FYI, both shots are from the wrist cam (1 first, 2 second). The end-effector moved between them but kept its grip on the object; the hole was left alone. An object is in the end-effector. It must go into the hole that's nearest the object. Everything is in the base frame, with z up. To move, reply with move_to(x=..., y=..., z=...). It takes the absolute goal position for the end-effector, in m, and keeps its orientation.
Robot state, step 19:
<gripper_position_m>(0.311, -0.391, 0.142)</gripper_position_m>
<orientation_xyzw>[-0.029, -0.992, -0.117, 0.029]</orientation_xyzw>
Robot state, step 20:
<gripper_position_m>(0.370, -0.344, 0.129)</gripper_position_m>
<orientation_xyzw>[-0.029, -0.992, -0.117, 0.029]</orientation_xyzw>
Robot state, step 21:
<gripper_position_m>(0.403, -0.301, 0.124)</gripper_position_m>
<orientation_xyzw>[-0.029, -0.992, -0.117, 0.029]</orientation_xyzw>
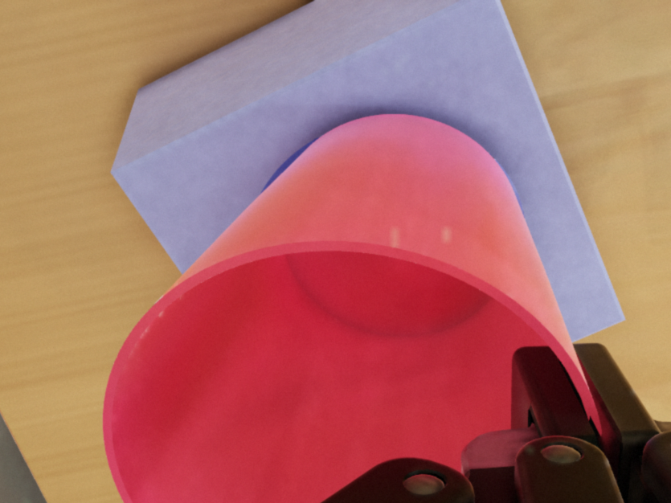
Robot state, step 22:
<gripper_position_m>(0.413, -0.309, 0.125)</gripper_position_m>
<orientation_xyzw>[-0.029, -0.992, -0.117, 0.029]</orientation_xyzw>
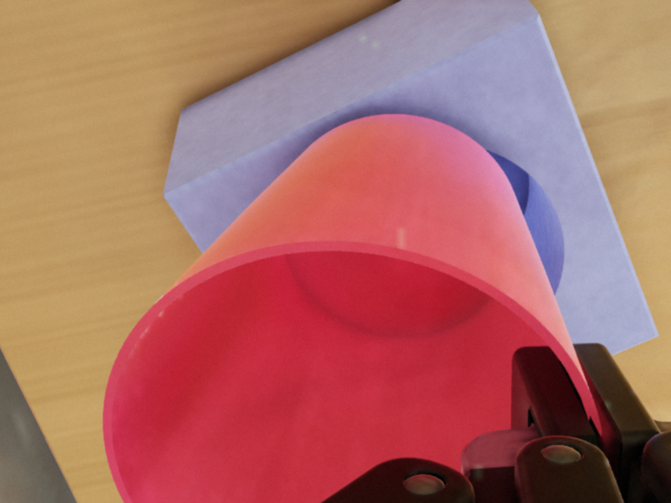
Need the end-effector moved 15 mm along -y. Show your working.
Now at (0.413, -0.309, 0.125)
Move by (0.000, -0.015, 0.000)
x: 0.413 + 0.000 = 0.413
y: -0.309 - 0.015 = -0.324
z: 0.125 + 0.000 = 0.125
Answer: move_to(x=0.413, y=-0.324, z=0.125)

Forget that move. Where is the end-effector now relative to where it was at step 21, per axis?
(0.010, -0.008, 0.001)
